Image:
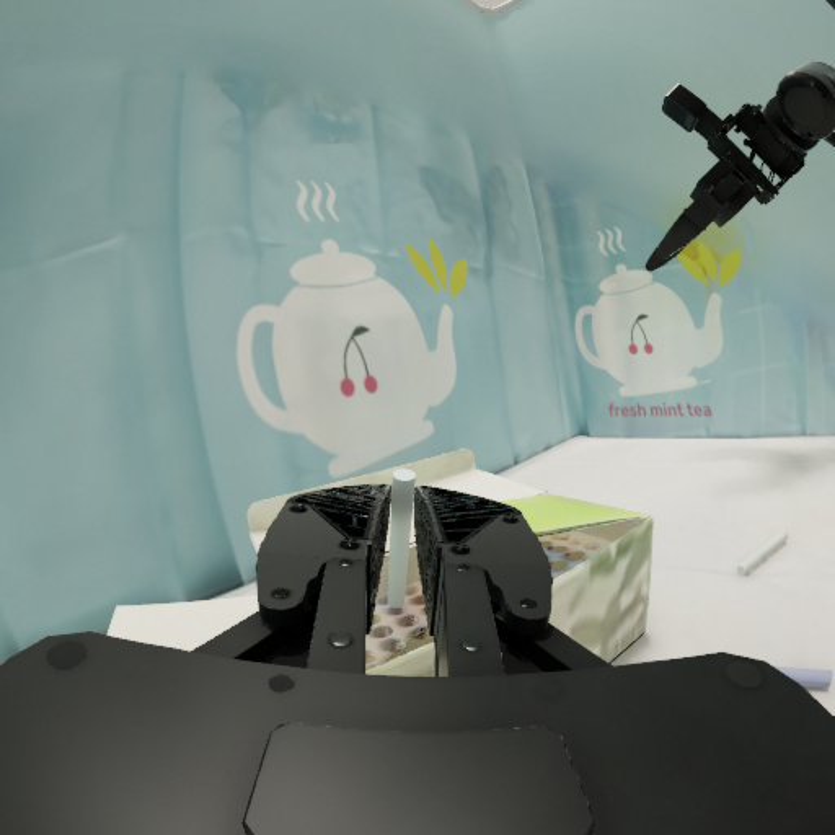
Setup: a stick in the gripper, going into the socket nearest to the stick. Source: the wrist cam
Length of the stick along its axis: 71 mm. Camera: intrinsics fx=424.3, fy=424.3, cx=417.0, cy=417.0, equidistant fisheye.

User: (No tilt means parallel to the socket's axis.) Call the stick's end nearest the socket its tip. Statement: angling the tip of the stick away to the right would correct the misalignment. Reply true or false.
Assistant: true

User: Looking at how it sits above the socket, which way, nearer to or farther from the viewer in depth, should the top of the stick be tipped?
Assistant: Away from the viewer
